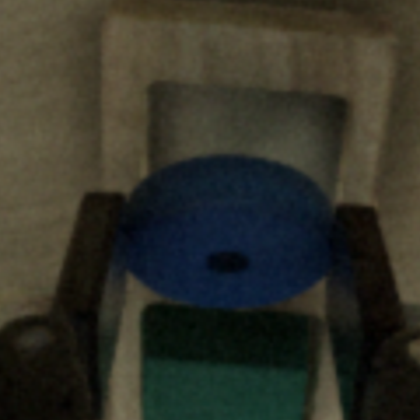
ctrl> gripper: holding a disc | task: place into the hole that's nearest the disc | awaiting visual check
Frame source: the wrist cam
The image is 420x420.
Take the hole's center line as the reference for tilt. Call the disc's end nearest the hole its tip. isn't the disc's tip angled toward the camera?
yes
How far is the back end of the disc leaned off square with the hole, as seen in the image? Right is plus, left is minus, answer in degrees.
5°
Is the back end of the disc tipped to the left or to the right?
right
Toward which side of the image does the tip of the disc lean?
Left
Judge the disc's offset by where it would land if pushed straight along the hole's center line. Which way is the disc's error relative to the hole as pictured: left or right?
Left
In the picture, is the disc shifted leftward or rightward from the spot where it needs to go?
It's shifted leftward.
